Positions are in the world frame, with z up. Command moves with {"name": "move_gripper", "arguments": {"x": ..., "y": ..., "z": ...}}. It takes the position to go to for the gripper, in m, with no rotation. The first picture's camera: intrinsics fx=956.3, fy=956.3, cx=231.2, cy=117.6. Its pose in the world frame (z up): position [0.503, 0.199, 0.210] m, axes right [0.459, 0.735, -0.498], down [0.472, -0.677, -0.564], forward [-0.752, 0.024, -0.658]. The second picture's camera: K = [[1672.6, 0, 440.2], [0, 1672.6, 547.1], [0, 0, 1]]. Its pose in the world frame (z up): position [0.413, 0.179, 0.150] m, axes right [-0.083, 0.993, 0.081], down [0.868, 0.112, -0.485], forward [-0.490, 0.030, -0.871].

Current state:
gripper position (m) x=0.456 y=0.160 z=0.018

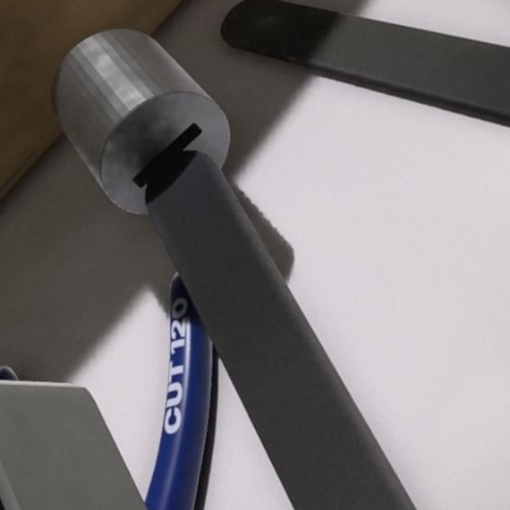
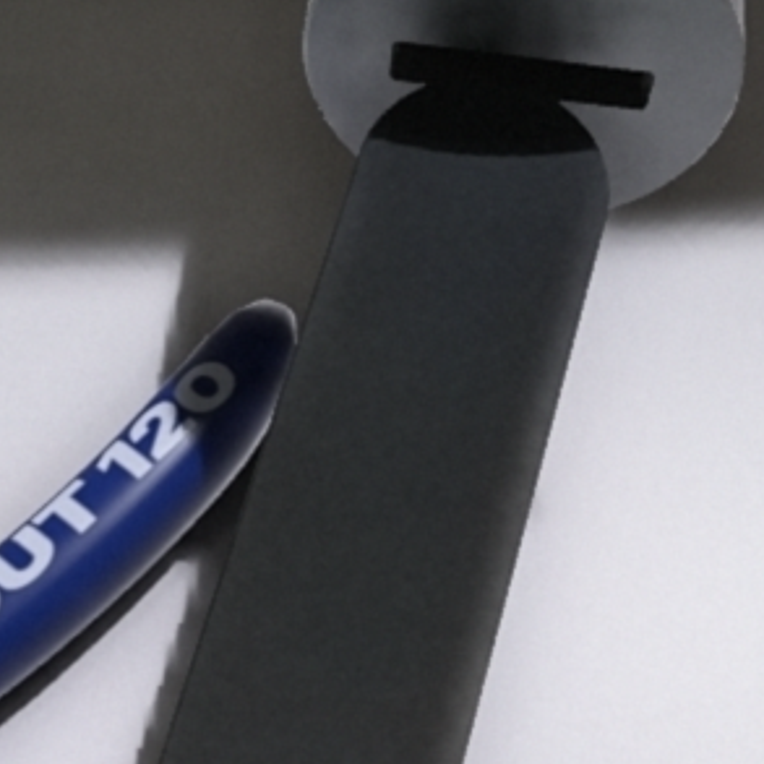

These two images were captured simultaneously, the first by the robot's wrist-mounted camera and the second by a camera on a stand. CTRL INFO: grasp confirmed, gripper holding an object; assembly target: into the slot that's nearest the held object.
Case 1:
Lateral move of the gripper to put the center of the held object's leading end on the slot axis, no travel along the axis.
{"name": "move_gripper", "arguments": {"x": 0.456, "y": 0.161, "z": 0.019}}
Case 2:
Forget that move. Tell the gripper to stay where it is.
{"name": "move_gripper", "arguments": {"x": 0.456, "y": 0.160, "z": 0.018}}
